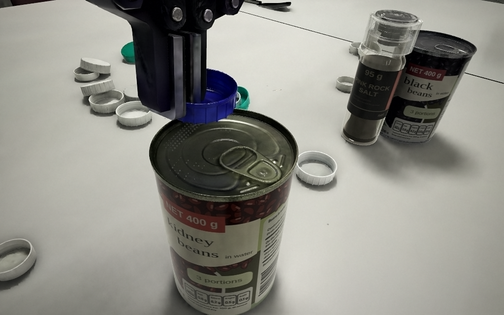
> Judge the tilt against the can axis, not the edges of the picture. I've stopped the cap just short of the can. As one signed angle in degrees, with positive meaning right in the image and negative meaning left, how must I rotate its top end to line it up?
-2°

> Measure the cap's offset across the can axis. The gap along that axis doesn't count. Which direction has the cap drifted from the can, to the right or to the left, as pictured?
It has drifted to the left.

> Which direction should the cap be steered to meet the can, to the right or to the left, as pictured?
It should be steered to the right.

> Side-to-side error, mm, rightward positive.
-12.7 mm

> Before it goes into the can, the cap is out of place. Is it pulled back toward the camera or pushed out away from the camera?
Pushed out

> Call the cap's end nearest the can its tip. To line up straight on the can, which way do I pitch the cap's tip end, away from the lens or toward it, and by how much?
Toward the lens, 2°
